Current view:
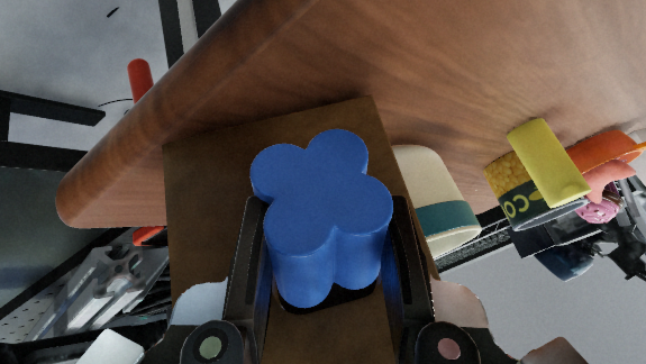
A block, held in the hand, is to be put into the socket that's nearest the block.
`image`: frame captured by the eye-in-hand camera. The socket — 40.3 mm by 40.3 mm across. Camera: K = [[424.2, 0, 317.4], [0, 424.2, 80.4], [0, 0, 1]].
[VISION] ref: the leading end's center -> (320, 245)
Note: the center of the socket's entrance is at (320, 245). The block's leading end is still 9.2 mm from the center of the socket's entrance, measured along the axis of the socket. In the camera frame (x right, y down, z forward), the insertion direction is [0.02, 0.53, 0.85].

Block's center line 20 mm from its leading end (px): (320, 218)
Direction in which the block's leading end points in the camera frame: [0.02, 0.70, 0.71]
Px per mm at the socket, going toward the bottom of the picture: 2.9
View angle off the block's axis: 23°
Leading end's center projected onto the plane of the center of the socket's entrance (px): (321, 250)
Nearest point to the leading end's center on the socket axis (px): (320, 239)

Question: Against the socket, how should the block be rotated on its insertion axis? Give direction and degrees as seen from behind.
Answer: Clockwise 4°

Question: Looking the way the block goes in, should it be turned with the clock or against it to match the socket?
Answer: With it

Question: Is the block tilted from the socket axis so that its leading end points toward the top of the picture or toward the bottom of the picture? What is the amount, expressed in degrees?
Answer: 13° down

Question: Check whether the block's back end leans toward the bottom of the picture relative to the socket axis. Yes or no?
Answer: No

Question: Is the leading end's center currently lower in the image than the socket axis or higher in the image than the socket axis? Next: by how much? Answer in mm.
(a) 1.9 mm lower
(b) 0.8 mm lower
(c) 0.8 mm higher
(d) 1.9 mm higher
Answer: a
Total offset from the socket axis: 1.9 mm
